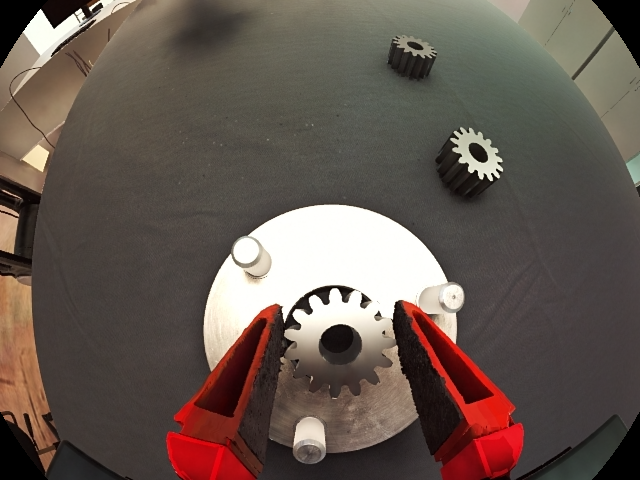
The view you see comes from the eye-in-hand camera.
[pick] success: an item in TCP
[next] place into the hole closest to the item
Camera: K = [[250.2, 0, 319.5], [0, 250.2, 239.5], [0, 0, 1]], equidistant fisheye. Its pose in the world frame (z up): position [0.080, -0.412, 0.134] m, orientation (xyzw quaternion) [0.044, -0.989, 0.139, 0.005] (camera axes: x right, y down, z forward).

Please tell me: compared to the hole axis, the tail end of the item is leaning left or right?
left
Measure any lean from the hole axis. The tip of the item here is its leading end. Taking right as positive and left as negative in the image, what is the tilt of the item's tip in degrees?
2°
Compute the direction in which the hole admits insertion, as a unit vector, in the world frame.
[0.00, 0.00, -1.00]
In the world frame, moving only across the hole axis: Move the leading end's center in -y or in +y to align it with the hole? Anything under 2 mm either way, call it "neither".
neither
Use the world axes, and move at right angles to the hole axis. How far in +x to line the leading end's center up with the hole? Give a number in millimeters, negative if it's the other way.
0
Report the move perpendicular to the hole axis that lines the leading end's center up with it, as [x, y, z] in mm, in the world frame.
[0.3, -0.1, 0.0]
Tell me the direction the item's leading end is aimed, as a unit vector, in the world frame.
[-0.04, -0.01, -1.00]
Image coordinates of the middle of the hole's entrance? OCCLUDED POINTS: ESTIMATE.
(334, 334)
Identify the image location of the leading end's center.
(337, 337)
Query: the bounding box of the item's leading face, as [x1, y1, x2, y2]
[291, 292, 382, 379]
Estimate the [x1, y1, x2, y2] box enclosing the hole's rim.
[284, 284, 384, 383]
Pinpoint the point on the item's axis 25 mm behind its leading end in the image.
(340, 345)
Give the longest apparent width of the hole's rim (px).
101 px
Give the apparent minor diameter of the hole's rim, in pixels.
96 px
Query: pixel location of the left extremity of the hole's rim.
(283, 334)
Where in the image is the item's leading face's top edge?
(336, 291)
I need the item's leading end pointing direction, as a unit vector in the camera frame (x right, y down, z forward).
[0.02, 0.27, 0.96]
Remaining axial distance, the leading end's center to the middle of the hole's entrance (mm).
Can't tell exactly from nearly end-on: probably 0 to 12 mm. A look from the side would settle it.
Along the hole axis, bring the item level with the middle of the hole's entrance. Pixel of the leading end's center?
(335, 335)
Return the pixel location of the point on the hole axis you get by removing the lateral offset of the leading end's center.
(336, 336)
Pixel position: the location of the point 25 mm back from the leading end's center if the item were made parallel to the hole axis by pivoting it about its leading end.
(343, 344)
